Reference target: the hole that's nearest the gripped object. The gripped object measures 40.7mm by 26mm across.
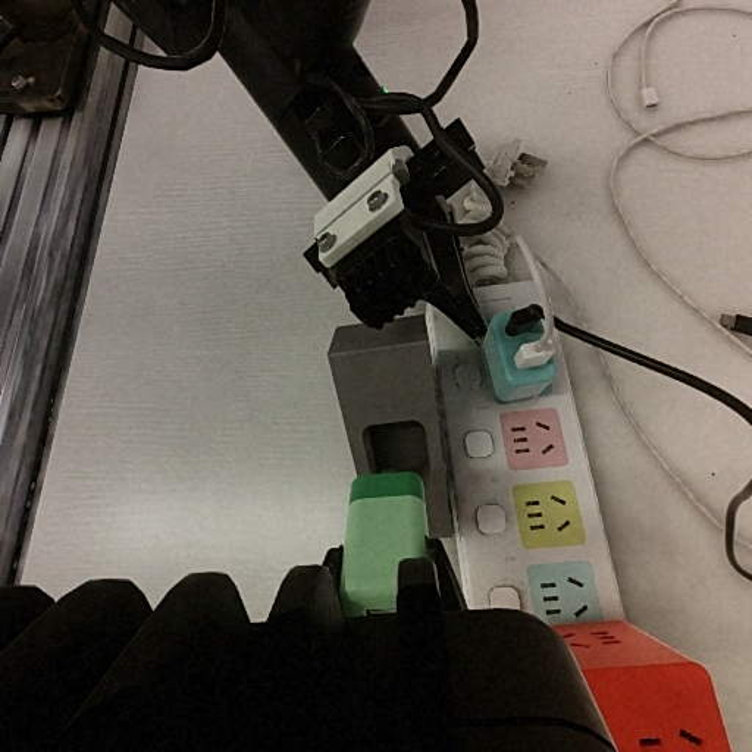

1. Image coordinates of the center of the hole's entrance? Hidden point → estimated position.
(398,460)
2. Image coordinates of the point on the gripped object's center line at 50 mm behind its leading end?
(391,595)
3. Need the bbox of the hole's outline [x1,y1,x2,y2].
[359, 418, 433, 497]
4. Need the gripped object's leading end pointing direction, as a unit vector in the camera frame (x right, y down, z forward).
[0.03, -0.48, 0.88]
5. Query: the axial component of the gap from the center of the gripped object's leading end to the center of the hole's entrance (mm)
29.2 mm
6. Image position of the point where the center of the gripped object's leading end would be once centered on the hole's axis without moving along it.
(398,504)
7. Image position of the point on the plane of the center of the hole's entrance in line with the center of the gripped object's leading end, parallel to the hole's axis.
(391,439)
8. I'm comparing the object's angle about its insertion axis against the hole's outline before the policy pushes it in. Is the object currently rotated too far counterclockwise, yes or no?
No.
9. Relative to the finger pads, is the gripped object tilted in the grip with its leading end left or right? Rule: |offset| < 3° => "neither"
neither
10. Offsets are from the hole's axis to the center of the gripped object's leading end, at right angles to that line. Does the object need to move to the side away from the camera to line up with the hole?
Yes
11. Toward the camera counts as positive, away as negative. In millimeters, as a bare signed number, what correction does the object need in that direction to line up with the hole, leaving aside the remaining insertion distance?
-12.5
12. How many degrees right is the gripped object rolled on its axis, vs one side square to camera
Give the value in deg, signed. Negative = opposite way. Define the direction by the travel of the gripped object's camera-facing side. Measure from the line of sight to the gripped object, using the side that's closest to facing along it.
-6
